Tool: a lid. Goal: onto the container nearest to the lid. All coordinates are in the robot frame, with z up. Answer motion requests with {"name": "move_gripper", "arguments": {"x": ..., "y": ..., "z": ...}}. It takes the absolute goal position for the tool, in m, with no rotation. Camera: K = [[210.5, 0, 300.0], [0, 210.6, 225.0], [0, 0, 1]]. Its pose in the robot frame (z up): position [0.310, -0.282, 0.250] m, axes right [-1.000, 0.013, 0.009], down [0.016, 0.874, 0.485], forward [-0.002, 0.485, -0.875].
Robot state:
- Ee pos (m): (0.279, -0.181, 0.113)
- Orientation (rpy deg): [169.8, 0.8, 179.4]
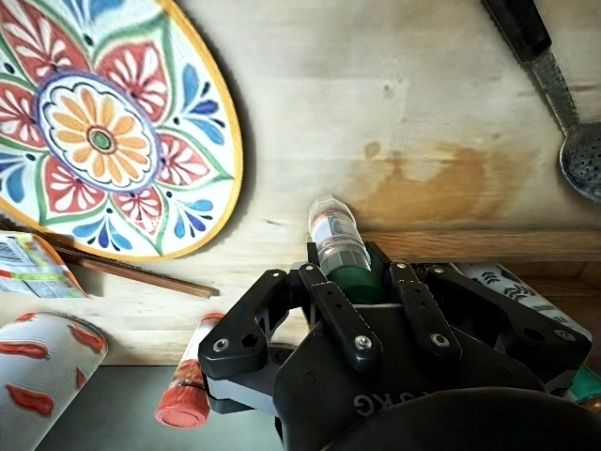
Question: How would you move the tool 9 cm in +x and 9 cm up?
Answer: {"name": "move_gripper", "arguments": {"x": 0.369, "y": -0.181, "z": 0.203}}
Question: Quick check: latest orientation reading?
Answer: [169.8, 0.8, 179.4]
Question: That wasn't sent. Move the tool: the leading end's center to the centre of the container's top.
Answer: {"name": "move_gripper", "arguments": {"x": 0.280, "y": -0.183, "z": 0.110}}
